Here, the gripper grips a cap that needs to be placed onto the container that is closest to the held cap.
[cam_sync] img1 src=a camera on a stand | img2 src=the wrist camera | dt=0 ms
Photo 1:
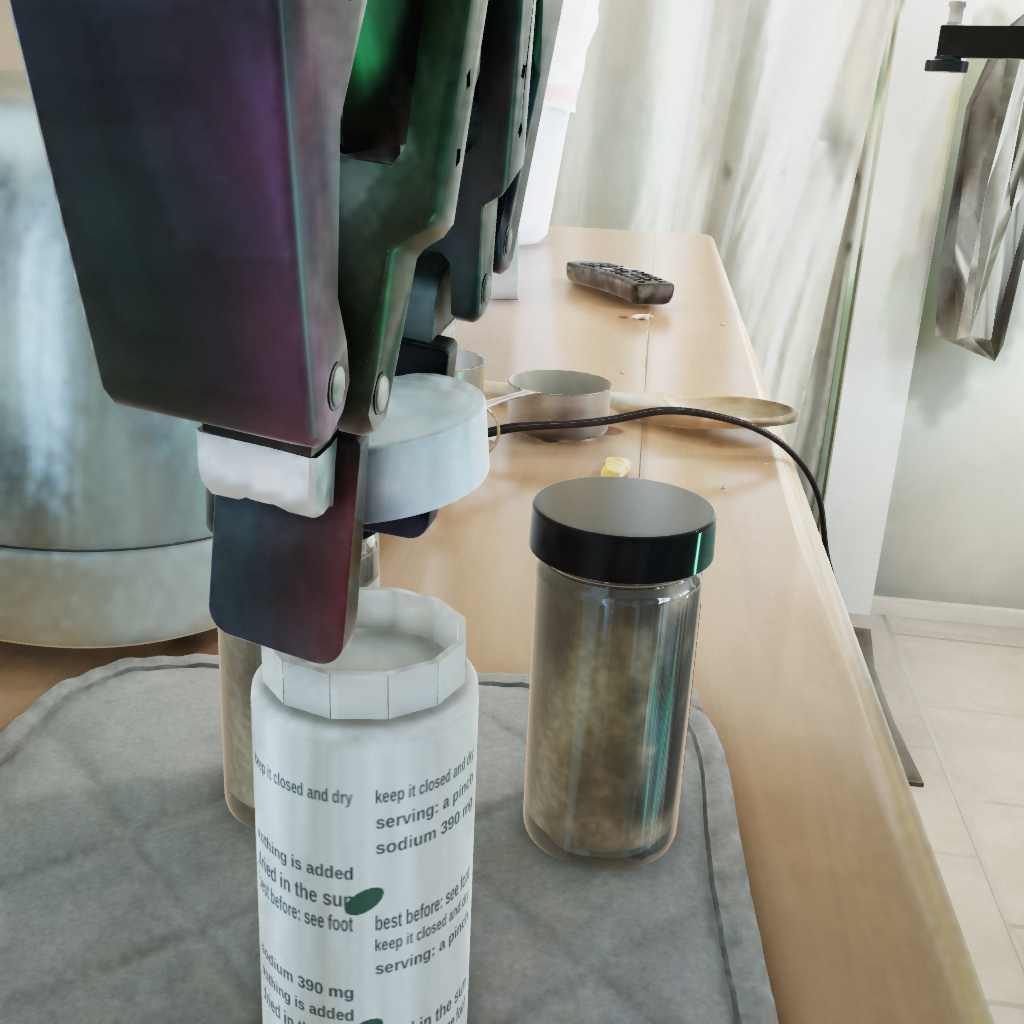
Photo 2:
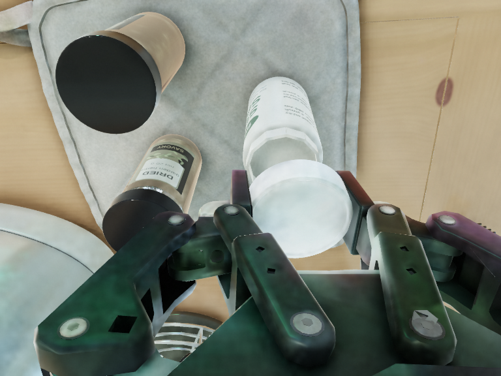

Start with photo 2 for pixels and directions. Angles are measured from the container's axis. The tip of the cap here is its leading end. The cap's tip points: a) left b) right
a
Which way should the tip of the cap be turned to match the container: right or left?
Right
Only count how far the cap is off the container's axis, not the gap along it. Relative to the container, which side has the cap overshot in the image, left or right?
Right
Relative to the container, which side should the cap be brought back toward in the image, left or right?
Left
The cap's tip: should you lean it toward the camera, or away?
away
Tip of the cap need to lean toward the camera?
No
